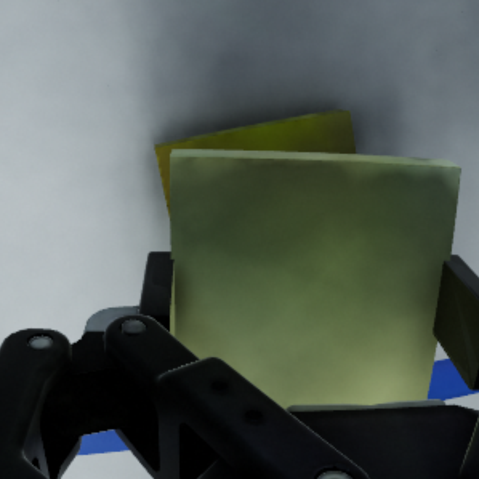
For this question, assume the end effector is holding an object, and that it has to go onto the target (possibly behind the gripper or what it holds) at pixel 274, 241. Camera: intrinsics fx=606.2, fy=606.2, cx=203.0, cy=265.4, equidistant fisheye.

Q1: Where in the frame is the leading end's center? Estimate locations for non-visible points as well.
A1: (308, 286)
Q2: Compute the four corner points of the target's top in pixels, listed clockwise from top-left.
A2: (153, 147), (350, 109), (377, 324), (200, 365)
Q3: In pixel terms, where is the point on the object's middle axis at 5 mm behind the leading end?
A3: (311, 292)
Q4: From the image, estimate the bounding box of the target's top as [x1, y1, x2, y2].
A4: [153, 109, 377, 365]
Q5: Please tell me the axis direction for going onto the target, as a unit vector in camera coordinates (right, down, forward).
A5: [-0.10, -0.29, 0.95]
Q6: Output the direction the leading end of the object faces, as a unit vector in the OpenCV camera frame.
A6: [-0.01, -0.34, 0.94]
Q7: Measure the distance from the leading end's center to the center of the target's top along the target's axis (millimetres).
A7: 67.0
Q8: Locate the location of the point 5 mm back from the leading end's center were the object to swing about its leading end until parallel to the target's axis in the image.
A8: (313, 291)
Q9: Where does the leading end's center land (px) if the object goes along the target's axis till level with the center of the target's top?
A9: (262, 231)
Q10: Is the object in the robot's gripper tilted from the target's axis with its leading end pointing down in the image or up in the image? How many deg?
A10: 3° up
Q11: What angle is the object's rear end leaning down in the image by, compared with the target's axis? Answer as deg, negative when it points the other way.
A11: 3
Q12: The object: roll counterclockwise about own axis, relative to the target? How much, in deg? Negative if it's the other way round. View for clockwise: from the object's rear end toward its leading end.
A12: -12
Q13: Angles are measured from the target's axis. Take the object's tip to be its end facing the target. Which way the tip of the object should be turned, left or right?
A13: It should be turned to the left.
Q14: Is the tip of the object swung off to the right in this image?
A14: Yes.
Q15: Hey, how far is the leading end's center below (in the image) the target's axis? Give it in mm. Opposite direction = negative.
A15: -4.2
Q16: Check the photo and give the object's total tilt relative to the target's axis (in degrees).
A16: 6
